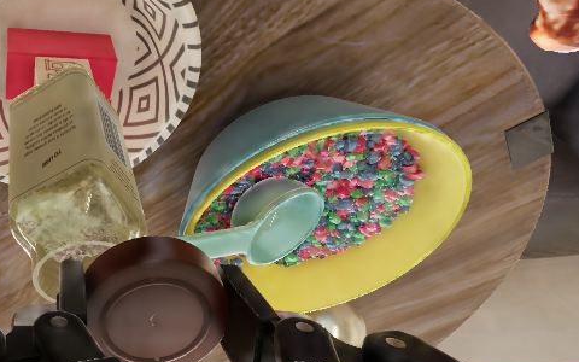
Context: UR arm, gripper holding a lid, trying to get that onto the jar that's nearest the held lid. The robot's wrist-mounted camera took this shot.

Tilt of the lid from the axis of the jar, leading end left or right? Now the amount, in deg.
1° right
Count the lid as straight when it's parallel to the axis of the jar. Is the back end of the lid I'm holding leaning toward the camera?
Yes.
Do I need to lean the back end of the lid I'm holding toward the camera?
No.
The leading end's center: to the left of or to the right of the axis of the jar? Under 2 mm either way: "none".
right
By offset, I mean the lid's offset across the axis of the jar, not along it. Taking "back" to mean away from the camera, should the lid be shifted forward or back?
back
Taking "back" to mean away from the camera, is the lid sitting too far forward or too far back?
too far forward
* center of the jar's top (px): (86, 276)
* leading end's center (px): (148, 295)
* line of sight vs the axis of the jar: 53°
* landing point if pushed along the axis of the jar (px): (137, 247)
